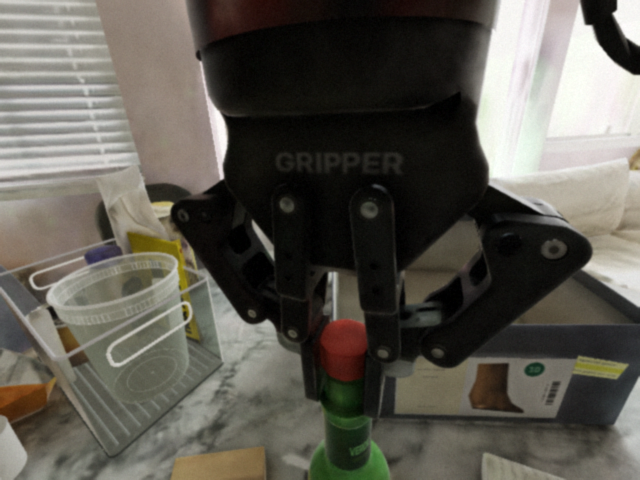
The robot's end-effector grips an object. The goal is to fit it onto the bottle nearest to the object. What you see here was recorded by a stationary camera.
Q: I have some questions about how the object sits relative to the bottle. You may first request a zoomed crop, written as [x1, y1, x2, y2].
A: [310, 300, 410, 400]
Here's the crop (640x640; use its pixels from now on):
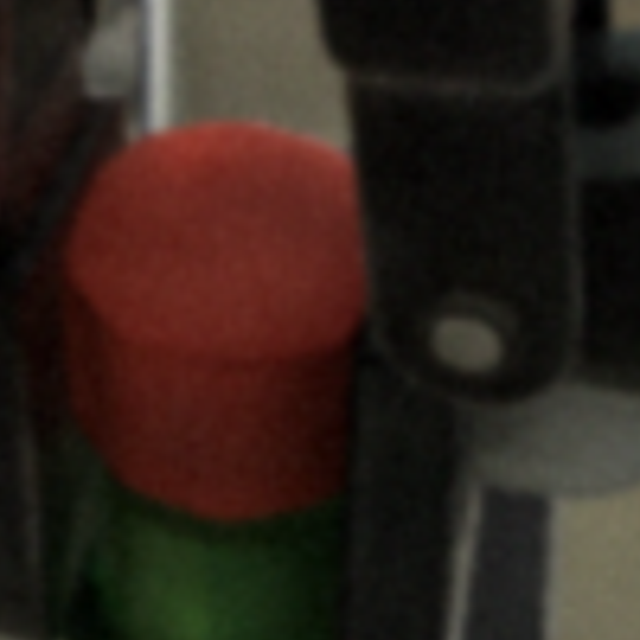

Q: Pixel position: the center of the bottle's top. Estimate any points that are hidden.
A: [235, 428]

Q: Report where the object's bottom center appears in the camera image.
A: [232, 379]

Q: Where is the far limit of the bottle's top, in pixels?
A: [234, 324]

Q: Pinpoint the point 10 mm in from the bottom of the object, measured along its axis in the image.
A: [229, 279]

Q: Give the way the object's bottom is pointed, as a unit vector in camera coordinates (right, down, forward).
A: [0.06, 0.89, 0.45]

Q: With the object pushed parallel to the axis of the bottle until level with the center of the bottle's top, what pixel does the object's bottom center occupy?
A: [232, 423]

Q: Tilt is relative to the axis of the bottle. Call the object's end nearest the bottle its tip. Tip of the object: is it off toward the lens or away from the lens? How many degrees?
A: Away from the lens, 4.2°

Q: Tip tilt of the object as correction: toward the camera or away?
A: As correction, the tip should be tilted 4.2° toward the camera.
